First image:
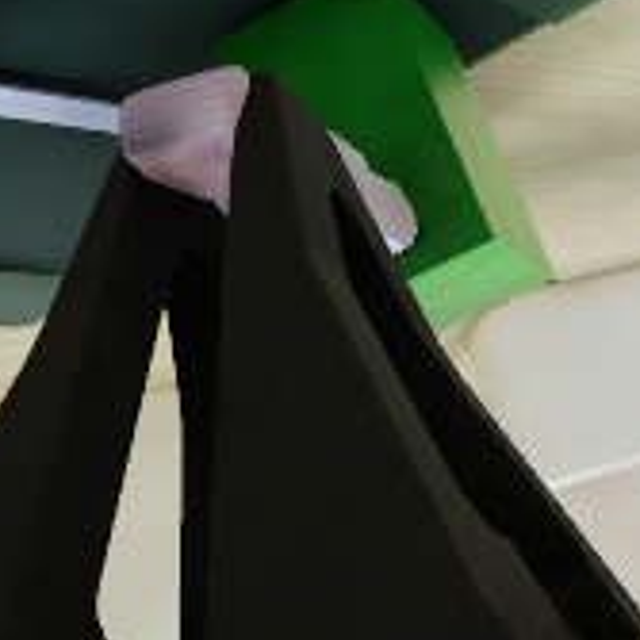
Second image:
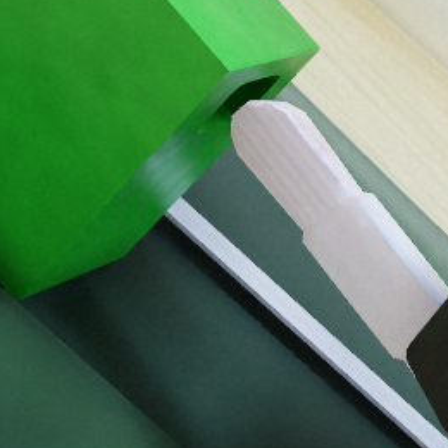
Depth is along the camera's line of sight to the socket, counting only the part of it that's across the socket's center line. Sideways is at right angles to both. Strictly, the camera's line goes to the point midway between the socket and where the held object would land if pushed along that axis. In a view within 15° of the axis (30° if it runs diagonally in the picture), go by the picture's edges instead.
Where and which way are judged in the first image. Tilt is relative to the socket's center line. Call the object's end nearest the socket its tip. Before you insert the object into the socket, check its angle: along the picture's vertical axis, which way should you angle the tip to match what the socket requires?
Up
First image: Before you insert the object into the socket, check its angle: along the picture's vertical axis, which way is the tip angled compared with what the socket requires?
Down
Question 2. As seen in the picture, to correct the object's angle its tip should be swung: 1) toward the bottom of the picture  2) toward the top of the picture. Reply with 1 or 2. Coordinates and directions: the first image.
2
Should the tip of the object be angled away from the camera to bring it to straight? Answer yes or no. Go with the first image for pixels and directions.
yes
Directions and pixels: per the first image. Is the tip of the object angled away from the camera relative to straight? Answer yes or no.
no
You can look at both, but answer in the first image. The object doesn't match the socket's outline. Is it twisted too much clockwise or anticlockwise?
clockwise
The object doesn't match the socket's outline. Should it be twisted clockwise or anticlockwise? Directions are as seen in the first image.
anticlockwise
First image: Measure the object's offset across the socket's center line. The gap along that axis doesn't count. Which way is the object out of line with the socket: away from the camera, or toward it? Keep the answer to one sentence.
It is out of line toward the camera.
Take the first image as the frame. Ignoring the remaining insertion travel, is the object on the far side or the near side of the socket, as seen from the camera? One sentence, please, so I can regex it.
It is on the near side.
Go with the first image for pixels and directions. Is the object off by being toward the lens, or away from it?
Toward the lens, 2 mm.
